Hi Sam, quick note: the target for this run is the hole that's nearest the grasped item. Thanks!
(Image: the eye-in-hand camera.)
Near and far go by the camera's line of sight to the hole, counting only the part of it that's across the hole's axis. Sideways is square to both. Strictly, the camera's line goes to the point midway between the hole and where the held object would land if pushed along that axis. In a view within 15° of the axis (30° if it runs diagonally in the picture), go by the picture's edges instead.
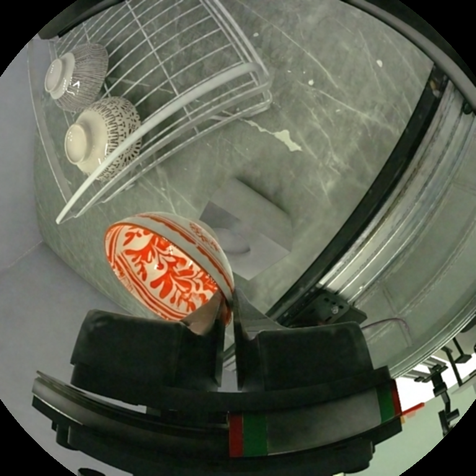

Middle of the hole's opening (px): [226, 246]
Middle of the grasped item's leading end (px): [197, 239]
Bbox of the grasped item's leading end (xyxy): [176, 217, 220, 258]
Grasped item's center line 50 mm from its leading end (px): [168, 276]
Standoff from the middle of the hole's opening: 20.0 mm
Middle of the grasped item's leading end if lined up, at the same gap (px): [219, 260]
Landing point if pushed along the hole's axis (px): [205, 225]
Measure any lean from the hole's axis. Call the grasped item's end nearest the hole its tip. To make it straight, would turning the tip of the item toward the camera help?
Yes
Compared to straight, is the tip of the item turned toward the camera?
No
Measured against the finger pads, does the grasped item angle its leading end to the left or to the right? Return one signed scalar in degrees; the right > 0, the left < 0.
19.2
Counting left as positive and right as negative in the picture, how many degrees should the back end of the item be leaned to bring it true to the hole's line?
-4.5°
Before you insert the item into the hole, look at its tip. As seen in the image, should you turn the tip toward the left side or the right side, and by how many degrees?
The left side, 4.5 degrees
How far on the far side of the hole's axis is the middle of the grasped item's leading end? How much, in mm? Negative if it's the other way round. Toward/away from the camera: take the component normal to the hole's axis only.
-15.1
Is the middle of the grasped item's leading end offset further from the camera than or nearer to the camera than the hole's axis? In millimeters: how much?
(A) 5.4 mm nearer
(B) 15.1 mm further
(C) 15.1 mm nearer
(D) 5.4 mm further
C
